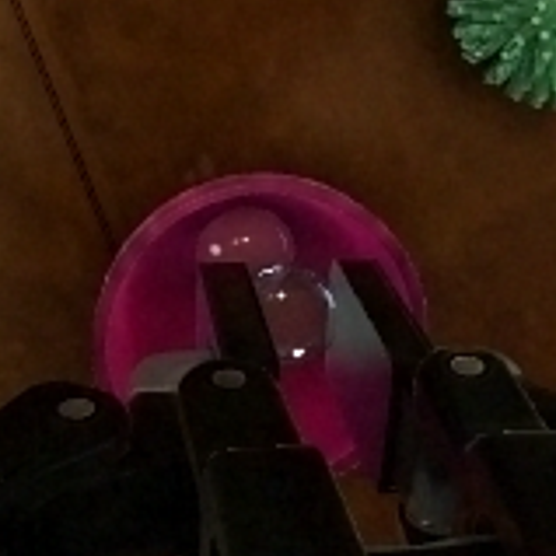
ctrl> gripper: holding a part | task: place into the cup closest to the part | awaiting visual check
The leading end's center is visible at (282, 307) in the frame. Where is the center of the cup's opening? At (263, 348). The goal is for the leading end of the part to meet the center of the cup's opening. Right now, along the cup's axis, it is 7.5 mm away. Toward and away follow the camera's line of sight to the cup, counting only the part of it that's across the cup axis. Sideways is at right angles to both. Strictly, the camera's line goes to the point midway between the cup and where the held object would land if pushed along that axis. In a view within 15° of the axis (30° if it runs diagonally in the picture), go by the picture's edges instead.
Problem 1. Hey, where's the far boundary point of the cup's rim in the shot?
(317, 476)
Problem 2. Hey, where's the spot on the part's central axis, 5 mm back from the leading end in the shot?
(287, 322)
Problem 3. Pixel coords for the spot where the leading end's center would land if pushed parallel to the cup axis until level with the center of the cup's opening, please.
(276, 294)
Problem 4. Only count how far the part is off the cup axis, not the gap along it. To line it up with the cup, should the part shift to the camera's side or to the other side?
the other side
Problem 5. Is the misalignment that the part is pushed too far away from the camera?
No
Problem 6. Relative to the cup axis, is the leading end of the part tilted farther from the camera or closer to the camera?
closer
